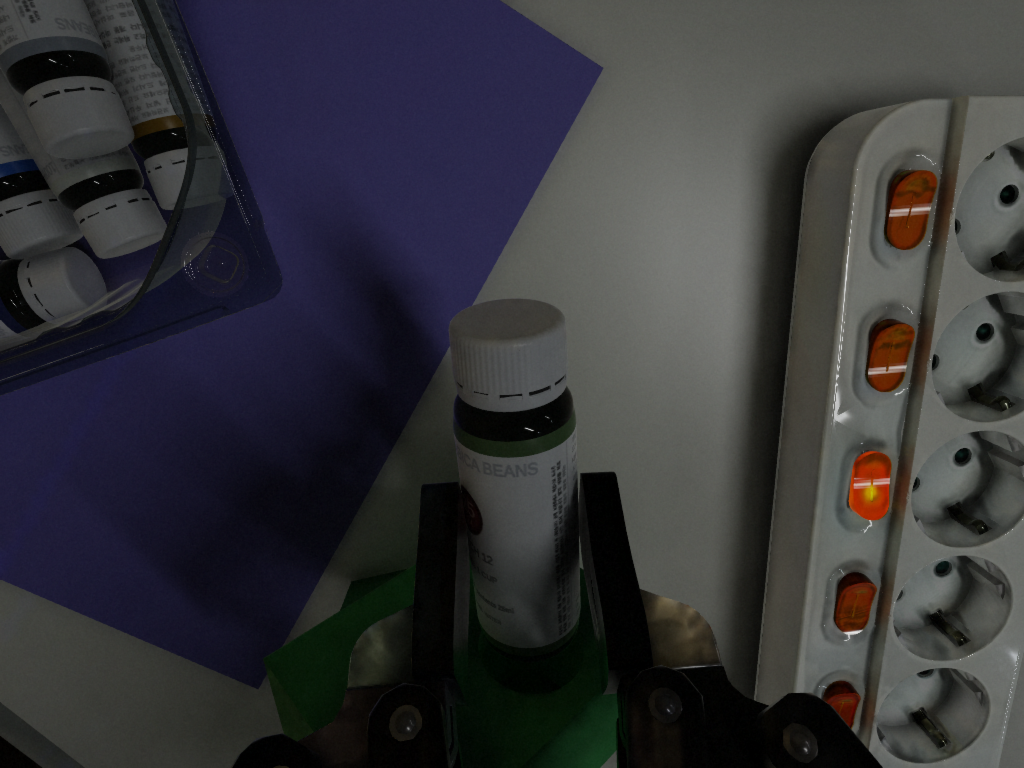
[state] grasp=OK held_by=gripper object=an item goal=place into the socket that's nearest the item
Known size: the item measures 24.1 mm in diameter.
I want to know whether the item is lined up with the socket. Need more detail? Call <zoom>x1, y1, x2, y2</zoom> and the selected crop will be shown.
<zoom>300, 288, 780, 768</zoom>
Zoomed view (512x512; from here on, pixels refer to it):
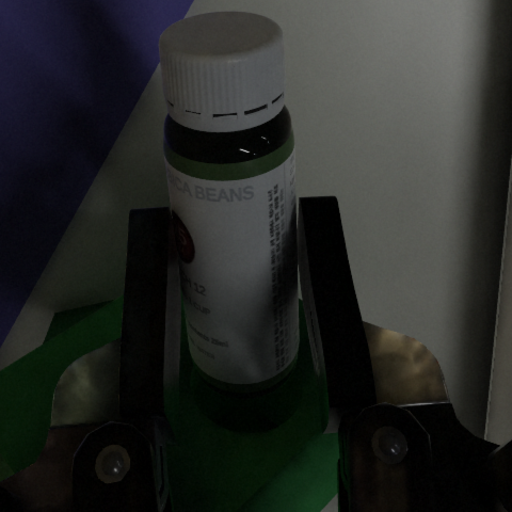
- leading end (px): (245, 360)
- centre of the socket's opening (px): (247, 380)
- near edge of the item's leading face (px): (243, 404)
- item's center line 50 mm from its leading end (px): (231, 174)
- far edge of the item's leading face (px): (247, 321)
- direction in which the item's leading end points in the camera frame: [0.07, 0.88, 0.47]
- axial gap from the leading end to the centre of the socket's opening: 4.7 mm
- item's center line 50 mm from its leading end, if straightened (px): (254, 180)
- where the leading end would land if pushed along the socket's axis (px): (244, 374)
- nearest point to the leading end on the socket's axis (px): (247, 366)
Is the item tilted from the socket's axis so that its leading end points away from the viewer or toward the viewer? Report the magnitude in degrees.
toward, 2 degrees
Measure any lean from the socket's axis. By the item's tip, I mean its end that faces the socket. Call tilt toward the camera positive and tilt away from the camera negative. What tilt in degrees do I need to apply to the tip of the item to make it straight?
-2°
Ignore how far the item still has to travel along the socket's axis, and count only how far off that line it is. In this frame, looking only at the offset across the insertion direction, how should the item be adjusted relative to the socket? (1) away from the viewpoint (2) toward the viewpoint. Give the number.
2
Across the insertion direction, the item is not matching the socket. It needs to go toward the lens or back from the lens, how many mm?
Toward the lens, 1.7 mm.
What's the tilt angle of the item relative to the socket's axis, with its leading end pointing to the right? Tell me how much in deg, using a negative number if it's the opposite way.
+5
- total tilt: 5 degrees
